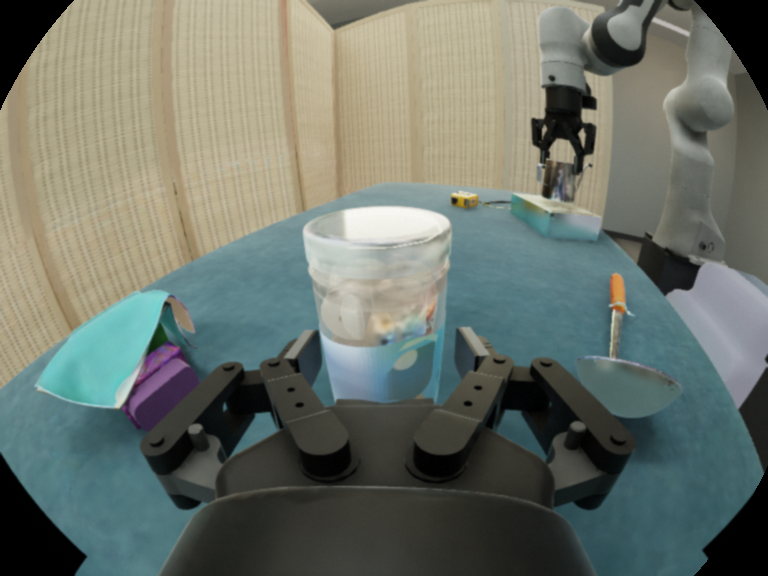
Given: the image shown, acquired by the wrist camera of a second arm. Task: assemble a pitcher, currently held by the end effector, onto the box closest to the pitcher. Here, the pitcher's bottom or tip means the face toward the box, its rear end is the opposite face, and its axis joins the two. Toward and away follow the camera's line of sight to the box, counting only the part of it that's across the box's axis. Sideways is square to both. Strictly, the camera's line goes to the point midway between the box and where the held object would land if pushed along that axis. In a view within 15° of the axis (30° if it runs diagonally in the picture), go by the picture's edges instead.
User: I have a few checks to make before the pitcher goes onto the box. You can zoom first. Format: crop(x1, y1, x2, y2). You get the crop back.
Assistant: crop(480, 110, 660, 290)
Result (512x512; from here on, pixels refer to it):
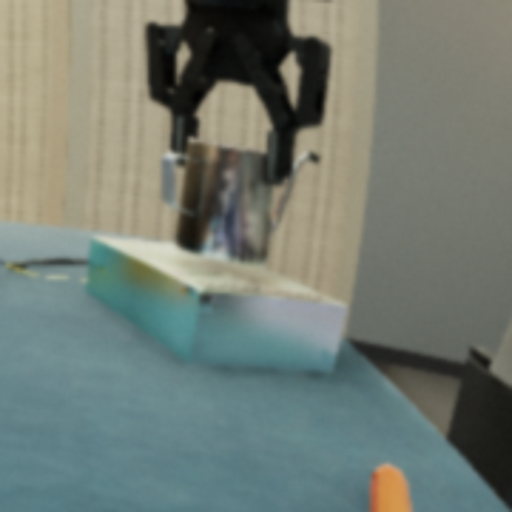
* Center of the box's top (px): [210, 265]
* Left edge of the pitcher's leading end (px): [174, 244]
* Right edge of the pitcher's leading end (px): [266, 263]
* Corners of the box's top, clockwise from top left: [90, 236], [216, 247], [348, 306], [200, 290]
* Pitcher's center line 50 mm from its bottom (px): [228, 185]
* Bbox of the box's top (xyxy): [90, 236, 348, 306]
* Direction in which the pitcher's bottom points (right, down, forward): [0.03, 0.88, 0.47]
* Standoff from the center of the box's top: 10 mm
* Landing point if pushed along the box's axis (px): [218, 266]
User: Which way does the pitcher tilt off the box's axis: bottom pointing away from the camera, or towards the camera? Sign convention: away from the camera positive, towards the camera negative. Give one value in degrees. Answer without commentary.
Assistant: 0.6
